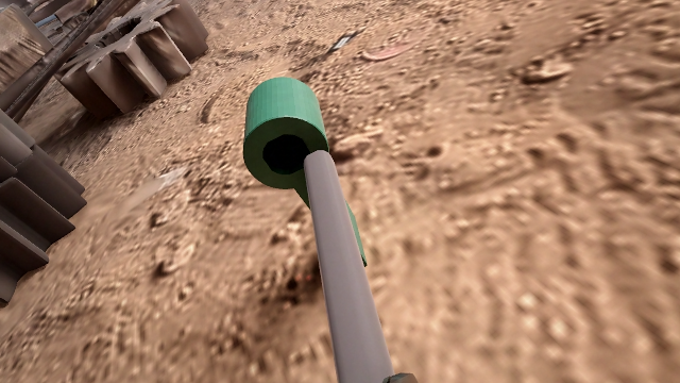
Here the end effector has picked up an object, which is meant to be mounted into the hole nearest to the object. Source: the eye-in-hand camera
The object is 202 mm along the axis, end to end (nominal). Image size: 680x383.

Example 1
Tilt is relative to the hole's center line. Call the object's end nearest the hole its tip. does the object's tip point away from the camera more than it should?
yes
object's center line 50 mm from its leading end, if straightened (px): (340, 281)
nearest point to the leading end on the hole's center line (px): (287, 170)
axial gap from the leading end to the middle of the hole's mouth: 9 mm

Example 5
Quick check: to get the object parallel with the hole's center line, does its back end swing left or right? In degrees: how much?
left, 1°
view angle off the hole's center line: 32°
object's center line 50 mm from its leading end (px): (342, 268)
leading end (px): (318, 163)
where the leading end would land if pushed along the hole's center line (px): (316, 149)

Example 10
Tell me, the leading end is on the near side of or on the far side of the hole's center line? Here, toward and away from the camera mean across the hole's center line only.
near side
